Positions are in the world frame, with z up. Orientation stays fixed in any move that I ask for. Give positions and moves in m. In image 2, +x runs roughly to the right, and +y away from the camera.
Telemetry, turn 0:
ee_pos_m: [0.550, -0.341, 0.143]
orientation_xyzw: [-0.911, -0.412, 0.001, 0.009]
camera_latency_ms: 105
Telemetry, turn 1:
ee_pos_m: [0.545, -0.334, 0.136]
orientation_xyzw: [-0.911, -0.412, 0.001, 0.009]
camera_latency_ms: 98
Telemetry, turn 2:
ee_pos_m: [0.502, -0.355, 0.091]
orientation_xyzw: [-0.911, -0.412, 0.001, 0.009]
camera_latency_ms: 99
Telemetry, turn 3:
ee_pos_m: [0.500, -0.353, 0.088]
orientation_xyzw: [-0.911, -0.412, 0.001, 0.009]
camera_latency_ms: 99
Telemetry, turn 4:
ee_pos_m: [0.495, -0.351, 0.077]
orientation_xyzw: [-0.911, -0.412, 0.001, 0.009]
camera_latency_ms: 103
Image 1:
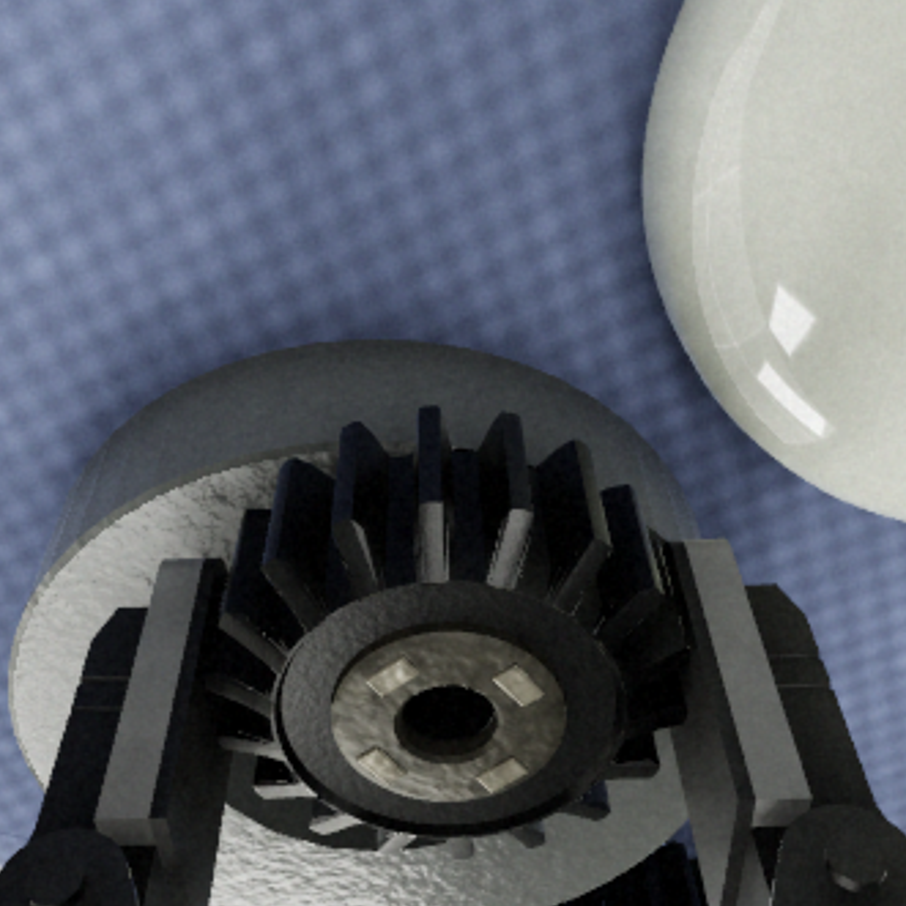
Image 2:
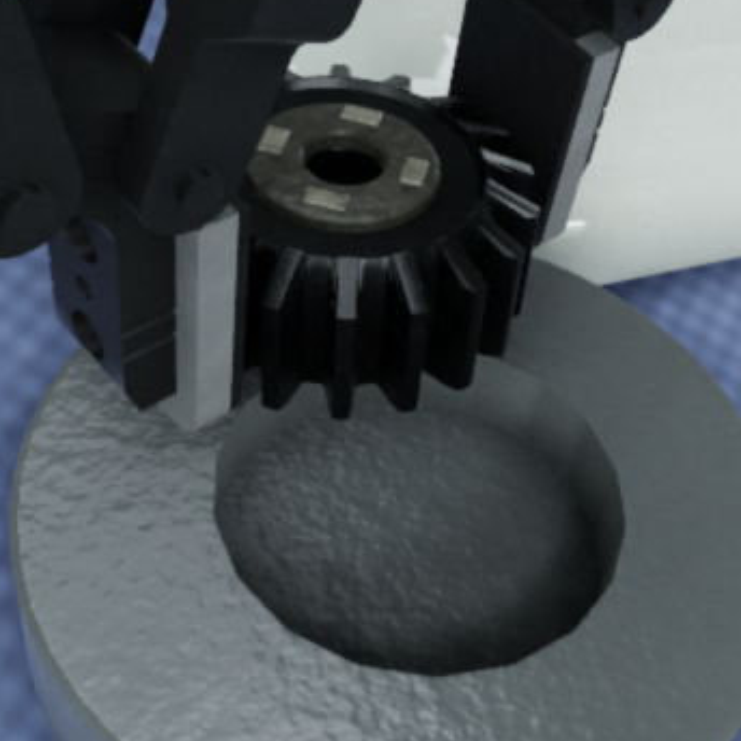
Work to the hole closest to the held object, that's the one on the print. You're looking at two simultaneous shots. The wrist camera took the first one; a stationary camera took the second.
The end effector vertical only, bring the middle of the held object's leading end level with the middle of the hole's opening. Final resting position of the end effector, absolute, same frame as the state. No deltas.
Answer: [0.495, -0.351, 0.072]
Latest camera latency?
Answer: 103 ms
